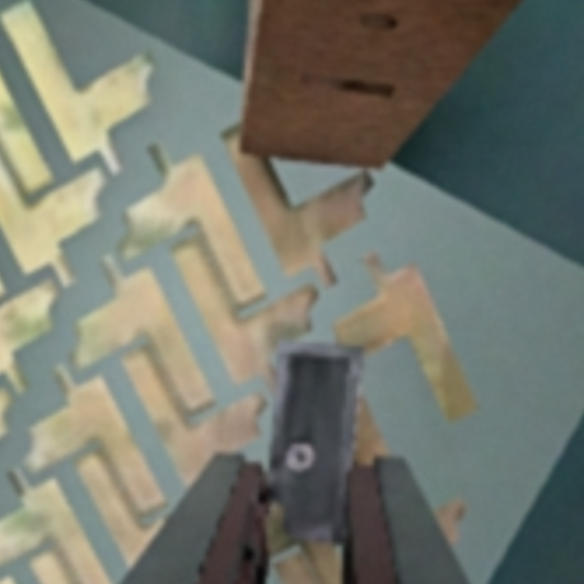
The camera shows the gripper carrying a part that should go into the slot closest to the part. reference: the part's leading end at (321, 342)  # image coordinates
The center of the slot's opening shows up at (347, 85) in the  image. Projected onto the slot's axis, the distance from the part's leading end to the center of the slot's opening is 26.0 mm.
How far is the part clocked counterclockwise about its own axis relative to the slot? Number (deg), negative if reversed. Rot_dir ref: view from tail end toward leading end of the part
14

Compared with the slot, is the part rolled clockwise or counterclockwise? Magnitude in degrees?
Counterclockwise, 14 degrees

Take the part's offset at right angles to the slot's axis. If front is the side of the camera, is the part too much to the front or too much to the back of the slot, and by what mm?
Too much to the front, 3.1 mm.

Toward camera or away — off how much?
3.1 mm toward the camera.

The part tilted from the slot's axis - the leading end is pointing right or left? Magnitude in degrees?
Left, 1 degree

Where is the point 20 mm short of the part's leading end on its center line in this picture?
(304, 531)

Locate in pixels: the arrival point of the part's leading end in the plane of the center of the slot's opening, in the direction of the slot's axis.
(347, 74)
